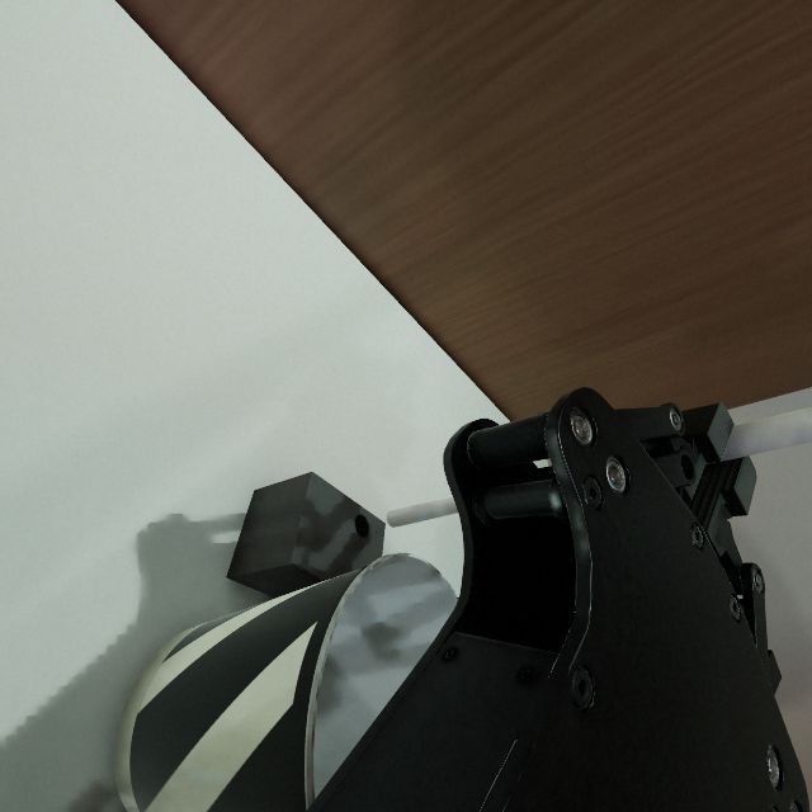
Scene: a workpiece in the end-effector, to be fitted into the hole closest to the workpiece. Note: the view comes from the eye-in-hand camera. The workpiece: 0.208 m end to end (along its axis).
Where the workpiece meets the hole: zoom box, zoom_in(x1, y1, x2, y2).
zoom_in(320, 450, 460, 590)
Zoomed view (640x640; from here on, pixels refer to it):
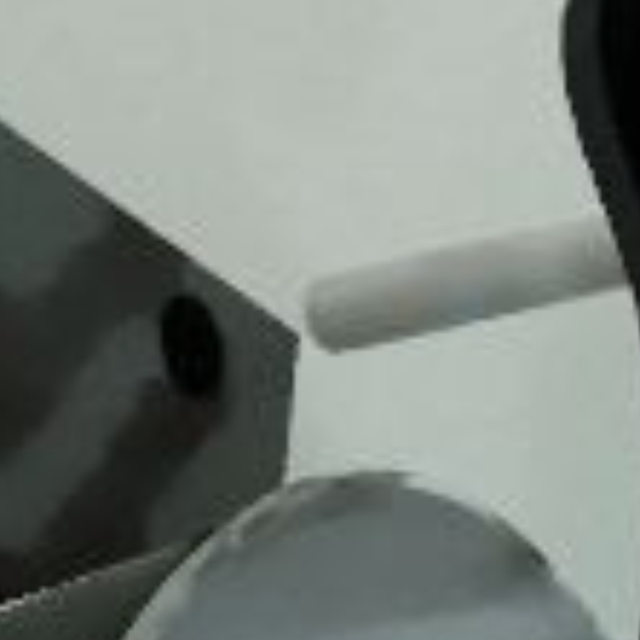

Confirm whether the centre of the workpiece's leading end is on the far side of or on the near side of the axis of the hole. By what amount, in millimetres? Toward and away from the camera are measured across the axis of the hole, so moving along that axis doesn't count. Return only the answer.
5.4 mm to the near side

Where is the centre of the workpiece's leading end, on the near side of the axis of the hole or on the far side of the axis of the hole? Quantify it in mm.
5.4 mm to the near side

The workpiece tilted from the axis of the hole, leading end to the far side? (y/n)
Yes

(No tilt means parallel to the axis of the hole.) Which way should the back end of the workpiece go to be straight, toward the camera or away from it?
Away from the camera, by 15°.

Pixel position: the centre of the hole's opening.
(191, 346)

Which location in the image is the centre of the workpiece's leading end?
(331, 314)

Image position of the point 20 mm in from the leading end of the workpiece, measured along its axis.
(474, 281)

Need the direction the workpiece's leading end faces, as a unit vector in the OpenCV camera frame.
[-0.68, 0.31, 0.66]

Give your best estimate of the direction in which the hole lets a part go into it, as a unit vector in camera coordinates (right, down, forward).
[-0.84, 0.31, 0.45]

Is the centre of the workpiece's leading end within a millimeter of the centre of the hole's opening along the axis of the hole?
No

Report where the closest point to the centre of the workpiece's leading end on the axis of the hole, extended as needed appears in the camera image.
(359, 306)

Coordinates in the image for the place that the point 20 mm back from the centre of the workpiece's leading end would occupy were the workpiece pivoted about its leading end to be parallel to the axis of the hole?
(504, 272)

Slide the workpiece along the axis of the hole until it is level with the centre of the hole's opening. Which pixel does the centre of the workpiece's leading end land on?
(161, 354)
